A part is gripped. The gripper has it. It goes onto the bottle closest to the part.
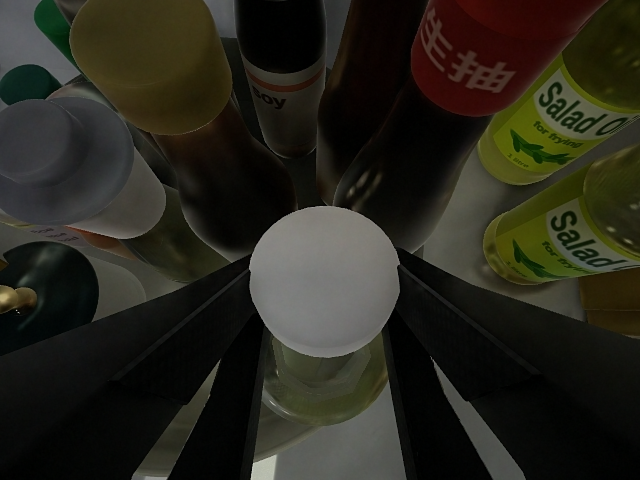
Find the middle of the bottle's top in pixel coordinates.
(321, 348)
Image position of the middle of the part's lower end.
(324, 288)
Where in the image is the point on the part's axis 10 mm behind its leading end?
(324, 268)
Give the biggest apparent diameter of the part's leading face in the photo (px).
135 px
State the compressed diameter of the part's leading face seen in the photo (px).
127 px
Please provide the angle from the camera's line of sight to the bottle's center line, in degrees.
4°
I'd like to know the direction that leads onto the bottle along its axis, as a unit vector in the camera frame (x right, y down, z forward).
[-0.02, 0.26, 0.97]
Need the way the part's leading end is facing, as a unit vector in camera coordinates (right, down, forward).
[0.02, 0.52, 0.85]
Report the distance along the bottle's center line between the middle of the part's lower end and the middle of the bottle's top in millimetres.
Can't tell exactly when looking along the axis: roughly 9 to 20 mm. A side view would settle it.
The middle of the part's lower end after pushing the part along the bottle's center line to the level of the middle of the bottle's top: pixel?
(323, 293)
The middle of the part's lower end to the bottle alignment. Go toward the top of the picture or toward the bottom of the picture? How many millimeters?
Down, 14.3 mm
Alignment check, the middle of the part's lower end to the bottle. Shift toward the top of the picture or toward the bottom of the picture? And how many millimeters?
Down, 14.3 mm
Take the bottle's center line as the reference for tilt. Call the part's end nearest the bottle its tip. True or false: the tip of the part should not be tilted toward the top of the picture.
False
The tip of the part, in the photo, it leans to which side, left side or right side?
right
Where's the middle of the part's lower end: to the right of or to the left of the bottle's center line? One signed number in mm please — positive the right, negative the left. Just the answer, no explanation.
0.6
